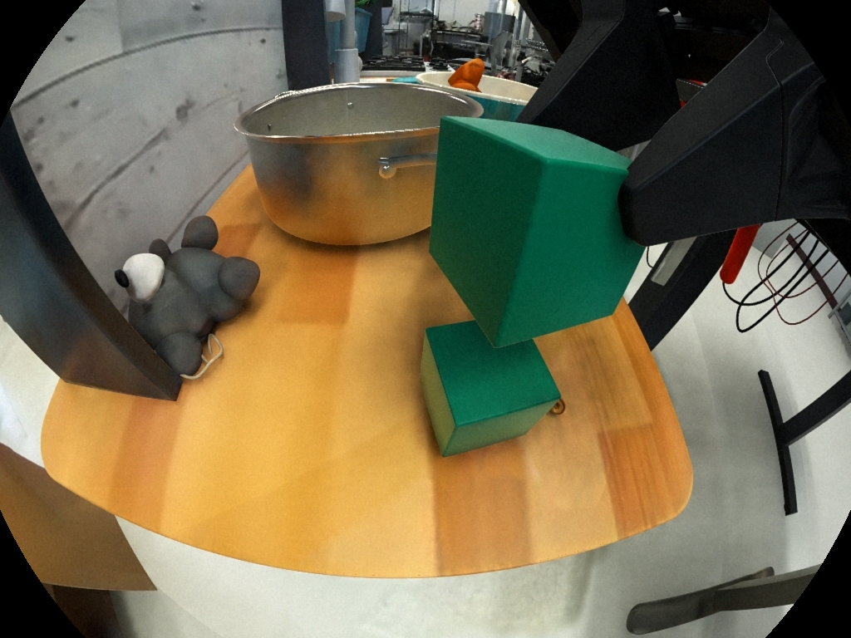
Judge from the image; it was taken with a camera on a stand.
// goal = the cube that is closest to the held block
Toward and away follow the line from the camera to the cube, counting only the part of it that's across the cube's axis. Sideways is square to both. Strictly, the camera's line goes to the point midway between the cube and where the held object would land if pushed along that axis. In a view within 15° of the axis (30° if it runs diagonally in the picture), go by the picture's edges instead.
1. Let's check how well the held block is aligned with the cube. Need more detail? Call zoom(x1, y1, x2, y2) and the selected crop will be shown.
zoom(300, 20, 720, 440)
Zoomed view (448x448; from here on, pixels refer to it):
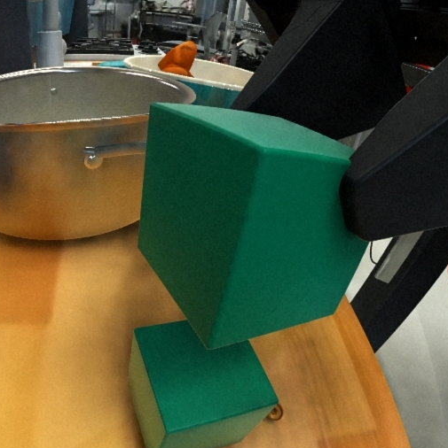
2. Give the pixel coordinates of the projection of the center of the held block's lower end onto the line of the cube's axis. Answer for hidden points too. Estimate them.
[239, 288]
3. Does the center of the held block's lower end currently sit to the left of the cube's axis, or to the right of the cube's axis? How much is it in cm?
Left, 0.1 cm
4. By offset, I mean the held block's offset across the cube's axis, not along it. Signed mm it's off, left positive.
1 mm
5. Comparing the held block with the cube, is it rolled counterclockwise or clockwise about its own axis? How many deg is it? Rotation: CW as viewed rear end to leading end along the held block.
Counterclockwise, 6 degrees
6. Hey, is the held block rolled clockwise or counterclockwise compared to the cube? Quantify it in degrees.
Counterclockwise, 6 degrees
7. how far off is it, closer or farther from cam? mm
farther, 2 mm
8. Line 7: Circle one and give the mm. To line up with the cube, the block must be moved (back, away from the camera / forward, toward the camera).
Forward, toward the camera, 2 mm
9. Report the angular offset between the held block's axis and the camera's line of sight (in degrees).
57 degrees
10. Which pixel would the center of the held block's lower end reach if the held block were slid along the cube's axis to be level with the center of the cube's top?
[204, 356]
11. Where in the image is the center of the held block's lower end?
[235, 279]
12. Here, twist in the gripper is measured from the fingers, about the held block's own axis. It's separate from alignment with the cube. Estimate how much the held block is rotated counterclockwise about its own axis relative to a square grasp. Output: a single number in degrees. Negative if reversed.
5
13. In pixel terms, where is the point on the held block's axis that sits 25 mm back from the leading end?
[269, 151]
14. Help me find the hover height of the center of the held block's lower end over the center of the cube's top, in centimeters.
2.6 cm
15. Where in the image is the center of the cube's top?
[206, 364]
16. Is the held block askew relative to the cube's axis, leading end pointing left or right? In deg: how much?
Right, 4 degrees
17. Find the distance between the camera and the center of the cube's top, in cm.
8.4 cm
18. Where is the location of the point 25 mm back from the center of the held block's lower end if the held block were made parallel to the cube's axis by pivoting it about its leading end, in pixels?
[277, 159]
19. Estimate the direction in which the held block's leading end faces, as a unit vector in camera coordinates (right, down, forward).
[-0.07, 0.73, 0.68]
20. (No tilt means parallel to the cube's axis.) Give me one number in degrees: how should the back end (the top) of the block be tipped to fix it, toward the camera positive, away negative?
+7°
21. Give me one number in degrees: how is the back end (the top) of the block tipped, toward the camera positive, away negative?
-7°
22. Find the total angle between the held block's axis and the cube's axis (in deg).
8 degrees
